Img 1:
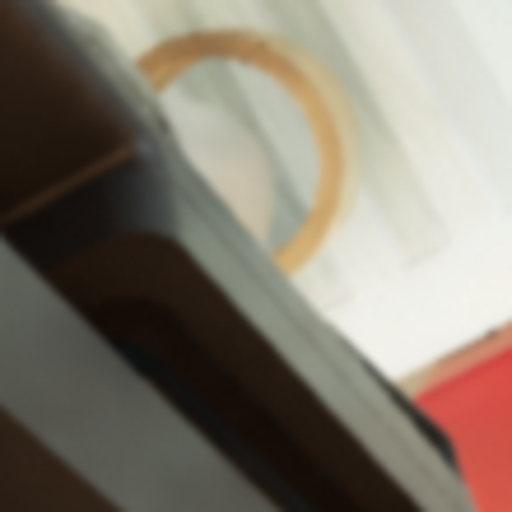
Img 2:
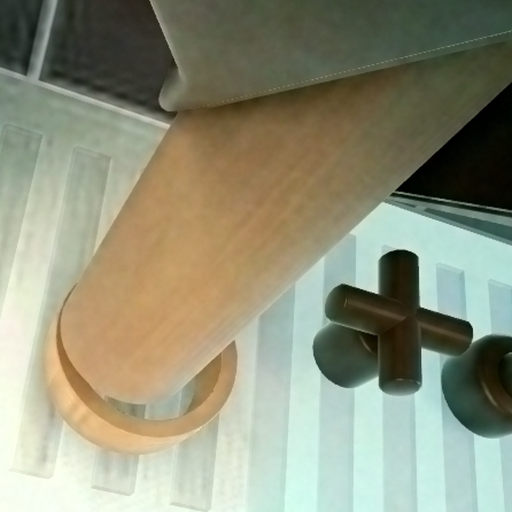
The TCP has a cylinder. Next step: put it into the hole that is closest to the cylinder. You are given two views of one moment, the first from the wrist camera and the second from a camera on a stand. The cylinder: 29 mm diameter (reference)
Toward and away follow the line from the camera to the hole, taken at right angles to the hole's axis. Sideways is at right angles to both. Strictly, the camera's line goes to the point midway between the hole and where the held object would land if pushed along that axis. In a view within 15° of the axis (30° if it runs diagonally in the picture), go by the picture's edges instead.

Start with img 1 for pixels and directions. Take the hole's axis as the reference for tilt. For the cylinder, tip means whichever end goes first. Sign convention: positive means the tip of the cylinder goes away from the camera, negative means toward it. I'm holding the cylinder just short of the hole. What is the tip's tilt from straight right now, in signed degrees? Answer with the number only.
4
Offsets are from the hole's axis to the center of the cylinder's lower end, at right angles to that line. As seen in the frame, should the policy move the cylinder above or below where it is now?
Above
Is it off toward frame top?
No
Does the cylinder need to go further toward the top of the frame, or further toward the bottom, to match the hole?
Further toward the top
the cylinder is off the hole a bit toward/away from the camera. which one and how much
away, 5.5 mm
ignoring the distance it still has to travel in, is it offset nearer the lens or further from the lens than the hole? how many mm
further from the lens, 5.5 mm
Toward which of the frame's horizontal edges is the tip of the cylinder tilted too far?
Toward the bottom edge
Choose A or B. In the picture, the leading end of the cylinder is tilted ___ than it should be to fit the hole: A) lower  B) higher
A
